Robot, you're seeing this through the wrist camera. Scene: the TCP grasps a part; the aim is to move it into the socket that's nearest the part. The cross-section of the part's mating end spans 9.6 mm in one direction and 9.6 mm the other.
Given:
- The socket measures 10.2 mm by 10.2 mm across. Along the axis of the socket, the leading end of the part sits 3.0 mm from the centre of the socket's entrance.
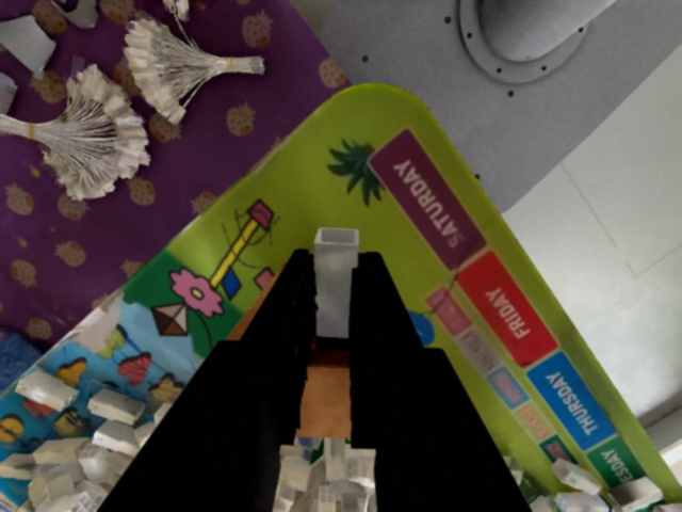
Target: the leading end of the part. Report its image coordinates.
(334, 325)

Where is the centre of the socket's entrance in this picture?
(332, 339)

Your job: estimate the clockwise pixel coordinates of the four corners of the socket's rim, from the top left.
(314, 328), (350, 330), (352, 351), (311, 349)

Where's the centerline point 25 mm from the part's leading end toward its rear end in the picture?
(337, 239)

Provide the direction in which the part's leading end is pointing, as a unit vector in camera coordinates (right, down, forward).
[-0.04, 0.90, 0.44]

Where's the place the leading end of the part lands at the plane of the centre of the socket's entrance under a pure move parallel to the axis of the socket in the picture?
(333, 335)

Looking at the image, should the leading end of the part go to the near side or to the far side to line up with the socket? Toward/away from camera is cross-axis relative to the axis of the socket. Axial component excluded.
near side

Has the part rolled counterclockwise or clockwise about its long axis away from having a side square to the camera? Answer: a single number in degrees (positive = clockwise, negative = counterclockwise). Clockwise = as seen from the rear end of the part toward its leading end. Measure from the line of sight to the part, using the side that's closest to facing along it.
2.8

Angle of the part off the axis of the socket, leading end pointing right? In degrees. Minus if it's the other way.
1.1

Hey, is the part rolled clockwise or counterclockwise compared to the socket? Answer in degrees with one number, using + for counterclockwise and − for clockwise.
-3.1

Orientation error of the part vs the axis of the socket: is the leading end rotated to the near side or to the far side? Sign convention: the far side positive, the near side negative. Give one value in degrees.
13.3
